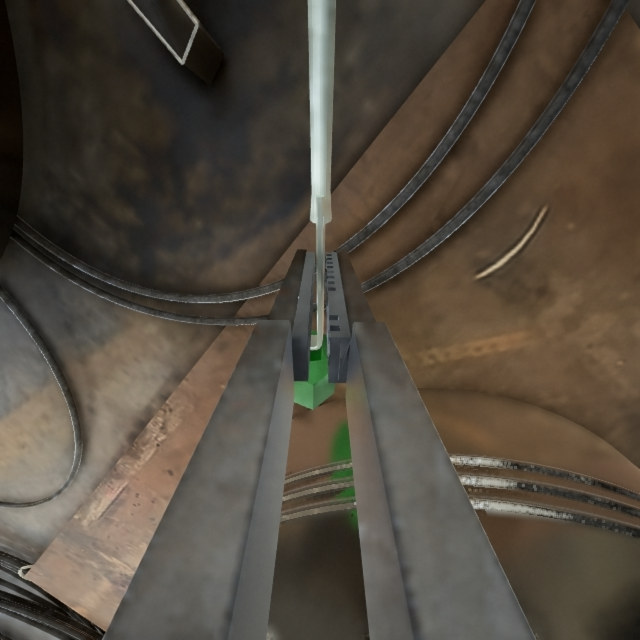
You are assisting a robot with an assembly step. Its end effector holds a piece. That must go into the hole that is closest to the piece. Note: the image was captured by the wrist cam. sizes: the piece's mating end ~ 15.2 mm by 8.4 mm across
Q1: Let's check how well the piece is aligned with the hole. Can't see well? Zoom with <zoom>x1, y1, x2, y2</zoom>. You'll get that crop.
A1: <zoom>260, 310, 360, 410</zoom>
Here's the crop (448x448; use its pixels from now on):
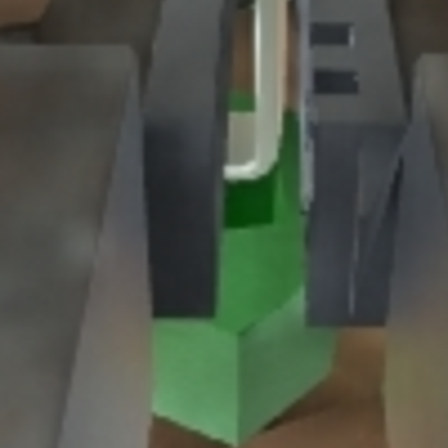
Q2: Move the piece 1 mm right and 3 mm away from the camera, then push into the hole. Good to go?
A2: Not yet. Swing the piece's back end 8° towards the camera, pivoting on its leading end. Turn it 15° counterclockwise, as seen from its back end. Then make that move, and slide it straight in.
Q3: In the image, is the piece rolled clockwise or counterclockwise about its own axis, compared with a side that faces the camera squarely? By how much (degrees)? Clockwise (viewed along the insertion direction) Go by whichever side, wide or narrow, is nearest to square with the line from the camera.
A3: 10° clockwise
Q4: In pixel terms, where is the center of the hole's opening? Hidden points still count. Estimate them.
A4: x=219, y=197
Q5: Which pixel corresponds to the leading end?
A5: x=212, y=149
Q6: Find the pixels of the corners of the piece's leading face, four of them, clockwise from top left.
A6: x=164, y=116, x=271, y=124, x=263, y=185, x=151, y=175
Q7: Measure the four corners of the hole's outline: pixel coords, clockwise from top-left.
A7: x=151, y=172, x=277, y=157, x=288, y=222, x=158, y=238
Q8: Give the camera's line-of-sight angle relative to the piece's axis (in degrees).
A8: 38
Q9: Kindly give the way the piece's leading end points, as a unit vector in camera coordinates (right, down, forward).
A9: [0.00, 0.68, 0.73]
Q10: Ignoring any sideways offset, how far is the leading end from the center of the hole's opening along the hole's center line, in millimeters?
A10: 17 mm
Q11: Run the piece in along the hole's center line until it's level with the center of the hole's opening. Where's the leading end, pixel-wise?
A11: x=214, y=219
